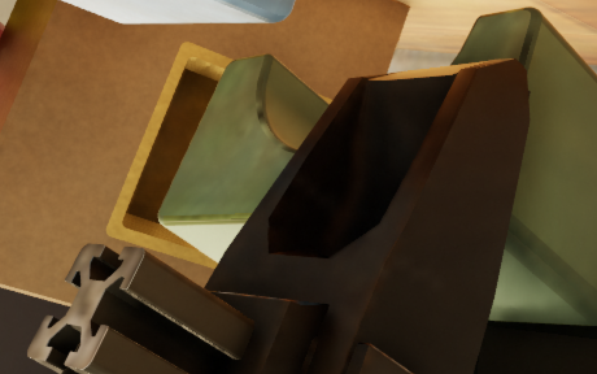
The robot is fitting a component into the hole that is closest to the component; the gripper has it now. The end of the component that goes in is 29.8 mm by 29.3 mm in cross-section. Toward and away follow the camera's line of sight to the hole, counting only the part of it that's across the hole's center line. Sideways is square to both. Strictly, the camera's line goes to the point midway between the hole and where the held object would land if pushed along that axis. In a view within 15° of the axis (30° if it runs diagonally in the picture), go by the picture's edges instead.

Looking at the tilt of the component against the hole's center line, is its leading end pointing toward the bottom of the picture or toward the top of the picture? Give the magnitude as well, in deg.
Down, 15°
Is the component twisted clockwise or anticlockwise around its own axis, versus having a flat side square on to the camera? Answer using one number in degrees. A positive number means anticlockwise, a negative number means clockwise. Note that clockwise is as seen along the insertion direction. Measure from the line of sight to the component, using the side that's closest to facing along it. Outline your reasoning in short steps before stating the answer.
Across its leading end, its midline runs from (219, 268) to (285, 108)
Square to the camera, that would run from (257, 277) to (250, 94)
So it's rolled about 32° clockwise
Final answer: -32
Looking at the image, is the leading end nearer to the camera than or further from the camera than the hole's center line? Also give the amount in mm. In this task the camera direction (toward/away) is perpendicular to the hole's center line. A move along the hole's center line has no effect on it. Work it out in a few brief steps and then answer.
Leading end at (254, 184), hole at (235, 167)
Gap along the axis ≈ 28.6 mm
Pushed straight in, it lands at (199, 164)
Its miss has a component of 34.6 px nearer to the camera
Scale that way ≈ 5.1 px/mm
Offset = 34.6 / 5.1 = 6.8 mm
Final answer: Nearer, 6.8 mm
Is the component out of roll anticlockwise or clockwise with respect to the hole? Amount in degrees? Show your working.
Across its leading end, its midline runs from (219, 268) to (285, 108)
Matched to the hole, that would run from (234, 275) to (273, 100)
So it's rolled about 12° clockwise
Final answer: Clockwise, 12°
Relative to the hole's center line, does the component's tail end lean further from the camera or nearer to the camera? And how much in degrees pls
Further, 17°
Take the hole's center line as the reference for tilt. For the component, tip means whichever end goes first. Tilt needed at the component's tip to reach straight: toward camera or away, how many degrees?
Away, 17°
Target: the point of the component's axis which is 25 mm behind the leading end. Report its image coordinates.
(369, 177)
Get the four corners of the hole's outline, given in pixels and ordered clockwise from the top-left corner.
(188, 54), (339, 114), (281, 277), (120, 226)
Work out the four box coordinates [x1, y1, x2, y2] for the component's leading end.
[150, 58, 340, 310]
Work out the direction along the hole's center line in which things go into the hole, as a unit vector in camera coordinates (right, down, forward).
[-0.47, 0.05, 0.88]
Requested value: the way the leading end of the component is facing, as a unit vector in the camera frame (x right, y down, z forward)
[-0.75, 0.18, 0.64]
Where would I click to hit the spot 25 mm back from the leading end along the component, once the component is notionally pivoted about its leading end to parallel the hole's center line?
(317, 208)
